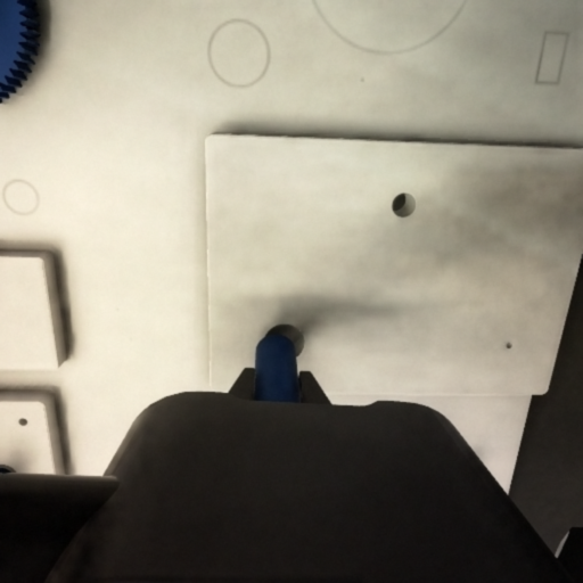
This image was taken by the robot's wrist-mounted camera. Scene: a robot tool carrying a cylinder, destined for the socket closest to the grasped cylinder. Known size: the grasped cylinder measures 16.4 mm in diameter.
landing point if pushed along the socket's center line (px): [275, 347]
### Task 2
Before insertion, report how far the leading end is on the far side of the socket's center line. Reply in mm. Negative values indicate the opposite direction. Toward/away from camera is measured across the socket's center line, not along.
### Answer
+1.8
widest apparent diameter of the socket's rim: 40 px
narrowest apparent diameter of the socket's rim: 36 px
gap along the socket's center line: 3.2 mm
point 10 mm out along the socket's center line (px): [285, 354]
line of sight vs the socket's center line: 26 degrees
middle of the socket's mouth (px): [284, 343]
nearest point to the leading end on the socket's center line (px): [284, 346]
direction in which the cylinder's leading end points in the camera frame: [-0.04, -0.43, 0.90]
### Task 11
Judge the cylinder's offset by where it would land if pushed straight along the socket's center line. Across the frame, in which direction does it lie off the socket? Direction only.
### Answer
left
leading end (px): [275, 350]
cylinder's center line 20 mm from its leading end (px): [276, 380]
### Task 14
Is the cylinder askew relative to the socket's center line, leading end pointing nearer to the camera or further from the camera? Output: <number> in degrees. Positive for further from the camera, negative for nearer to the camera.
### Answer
-6
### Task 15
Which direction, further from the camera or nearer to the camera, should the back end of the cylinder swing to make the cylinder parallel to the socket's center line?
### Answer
nearer
